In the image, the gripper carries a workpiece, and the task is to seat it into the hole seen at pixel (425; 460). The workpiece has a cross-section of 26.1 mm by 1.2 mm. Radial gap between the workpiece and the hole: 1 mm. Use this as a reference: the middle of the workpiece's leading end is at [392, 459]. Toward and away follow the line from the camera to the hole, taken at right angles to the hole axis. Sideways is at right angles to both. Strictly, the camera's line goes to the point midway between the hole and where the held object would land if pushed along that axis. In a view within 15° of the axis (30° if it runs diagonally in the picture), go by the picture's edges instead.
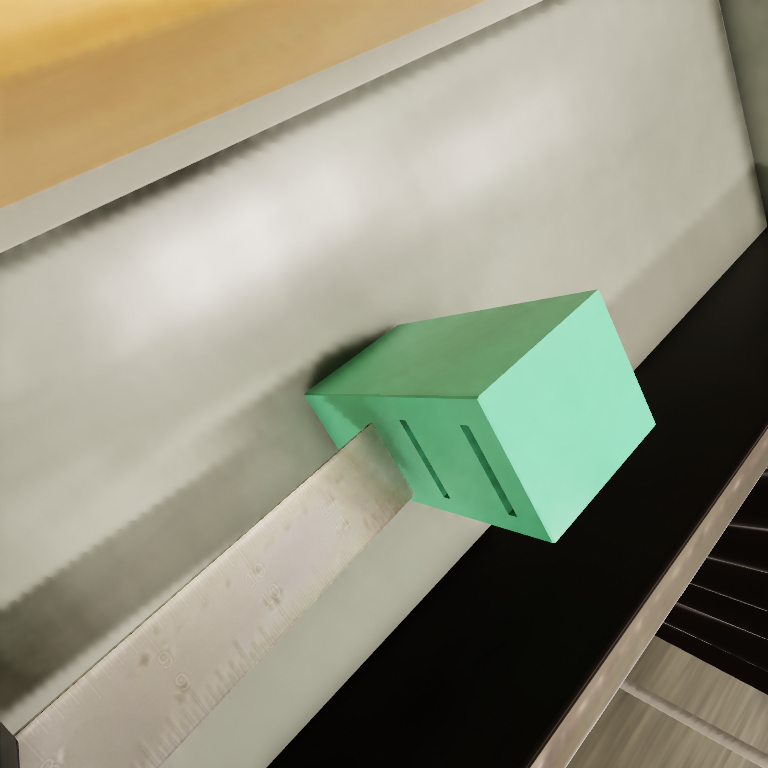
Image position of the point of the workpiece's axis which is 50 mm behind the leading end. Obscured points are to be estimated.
[265, 582]
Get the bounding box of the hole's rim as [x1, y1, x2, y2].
[398, 419, 450, 499]
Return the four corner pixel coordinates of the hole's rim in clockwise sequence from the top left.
[398, 419], [405, 420], [450, 499], [444, 497]
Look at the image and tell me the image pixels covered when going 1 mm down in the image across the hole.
3.6
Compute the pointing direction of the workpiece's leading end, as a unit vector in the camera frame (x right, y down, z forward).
[0.63, -0.52, 0.58]
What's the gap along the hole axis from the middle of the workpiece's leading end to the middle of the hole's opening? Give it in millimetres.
4.4 mm
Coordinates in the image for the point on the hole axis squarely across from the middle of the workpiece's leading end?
[414, 469]
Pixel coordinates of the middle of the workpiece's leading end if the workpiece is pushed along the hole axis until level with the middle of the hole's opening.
[403, 449]
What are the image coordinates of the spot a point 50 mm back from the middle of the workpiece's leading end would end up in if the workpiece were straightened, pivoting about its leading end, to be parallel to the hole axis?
[255, 579]
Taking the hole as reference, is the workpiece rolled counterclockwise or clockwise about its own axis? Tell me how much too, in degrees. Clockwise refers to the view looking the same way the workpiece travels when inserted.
counterclockwise, 2 deg
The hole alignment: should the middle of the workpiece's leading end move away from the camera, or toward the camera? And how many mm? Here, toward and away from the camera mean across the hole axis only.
toward, 7.0 mm
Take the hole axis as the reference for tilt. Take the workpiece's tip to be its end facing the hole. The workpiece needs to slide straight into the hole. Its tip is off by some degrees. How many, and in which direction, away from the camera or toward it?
10 degrees, away from the camera.
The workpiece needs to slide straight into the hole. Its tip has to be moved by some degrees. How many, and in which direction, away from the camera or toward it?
10 degrees, toward the camera.
